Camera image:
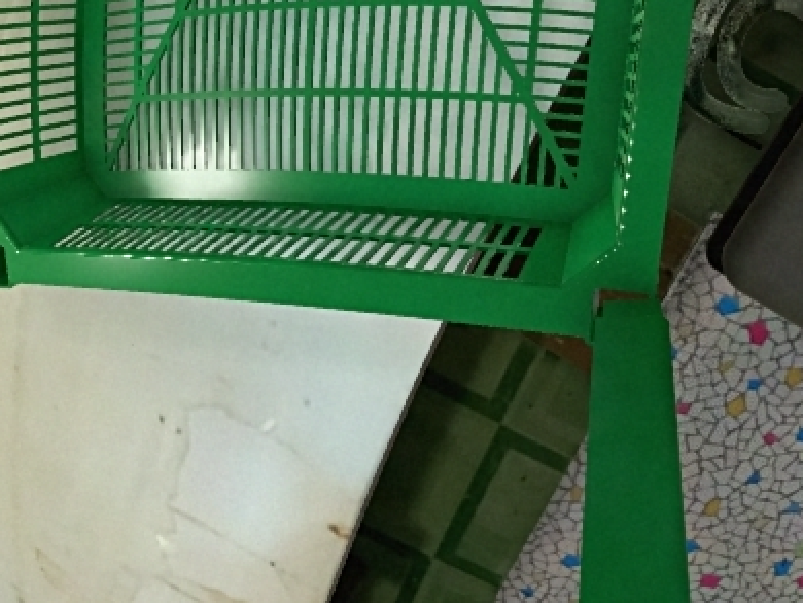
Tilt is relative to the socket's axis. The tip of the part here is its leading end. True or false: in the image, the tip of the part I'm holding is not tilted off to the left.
False

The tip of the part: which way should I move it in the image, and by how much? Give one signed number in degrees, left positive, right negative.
-6°

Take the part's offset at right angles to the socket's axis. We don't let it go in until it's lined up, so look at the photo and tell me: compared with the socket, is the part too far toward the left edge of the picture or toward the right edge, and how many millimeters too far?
Toward the right edge, 3.9 mm

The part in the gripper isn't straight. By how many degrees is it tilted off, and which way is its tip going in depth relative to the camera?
13°, tip toward the camera

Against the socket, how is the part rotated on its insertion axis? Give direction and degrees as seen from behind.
Anticlockwise 8°

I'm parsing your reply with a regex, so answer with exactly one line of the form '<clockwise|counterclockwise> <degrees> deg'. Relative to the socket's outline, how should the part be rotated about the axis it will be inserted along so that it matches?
clockwise 8 deg
